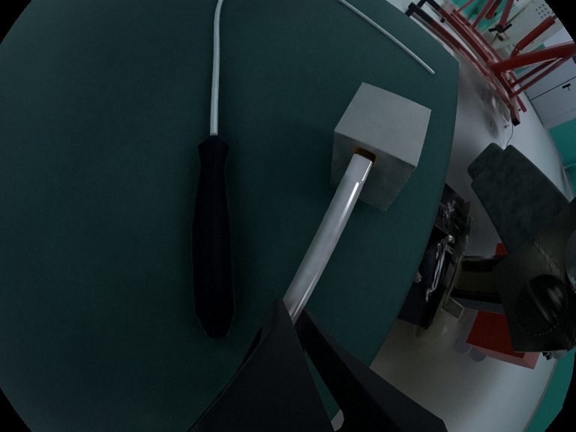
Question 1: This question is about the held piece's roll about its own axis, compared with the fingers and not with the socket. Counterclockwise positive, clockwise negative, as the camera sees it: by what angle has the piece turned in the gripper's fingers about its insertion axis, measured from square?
17°

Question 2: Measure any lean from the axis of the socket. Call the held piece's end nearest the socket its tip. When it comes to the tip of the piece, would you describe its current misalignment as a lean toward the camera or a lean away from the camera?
Toward

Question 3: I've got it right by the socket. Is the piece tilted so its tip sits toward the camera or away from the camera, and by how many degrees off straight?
Tip toward the camera, 11°
